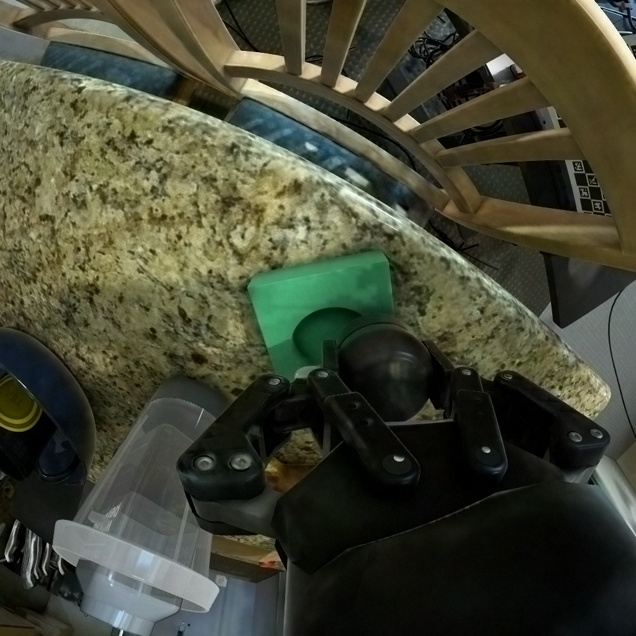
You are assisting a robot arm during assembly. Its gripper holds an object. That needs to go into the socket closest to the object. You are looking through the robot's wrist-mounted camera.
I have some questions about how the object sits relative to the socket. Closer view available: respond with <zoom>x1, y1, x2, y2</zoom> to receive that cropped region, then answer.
<zoom>220, 200, 490, 470</zoom>
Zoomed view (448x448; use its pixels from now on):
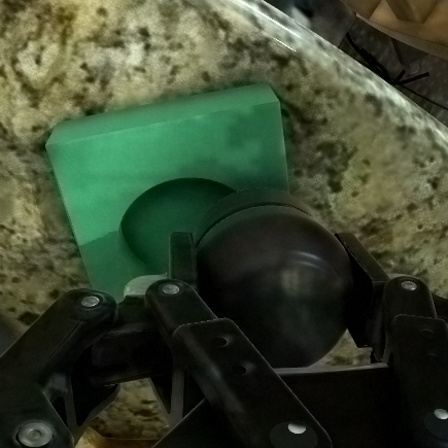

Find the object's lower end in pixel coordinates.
(256, 250)

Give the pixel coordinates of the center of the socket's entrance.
(190, 243)

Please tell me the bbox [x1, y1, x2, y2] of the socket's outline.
[117, 178, 261, 299]

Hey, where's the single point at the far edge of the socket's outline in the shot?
(201, 298)

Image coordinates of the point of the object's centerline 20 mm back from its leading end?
(266, 281)

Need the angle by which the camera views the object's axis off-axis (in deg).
30.5

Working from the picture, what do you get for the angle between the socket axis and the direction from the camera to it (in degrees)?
33.3

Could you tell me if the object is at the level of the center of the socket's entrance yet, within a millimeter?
No

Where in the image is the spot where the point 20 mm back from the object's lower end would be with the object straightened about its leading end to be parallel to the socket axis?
(265, 285)

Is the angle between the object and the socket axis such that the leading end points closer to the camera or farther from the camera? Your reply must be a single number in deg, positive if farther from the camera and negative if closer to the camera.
4.9

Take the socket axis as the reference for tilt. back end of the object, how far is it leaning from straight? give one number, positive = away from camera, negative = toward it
-4.9°

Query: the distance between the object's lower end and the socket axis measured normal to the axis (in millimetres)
23
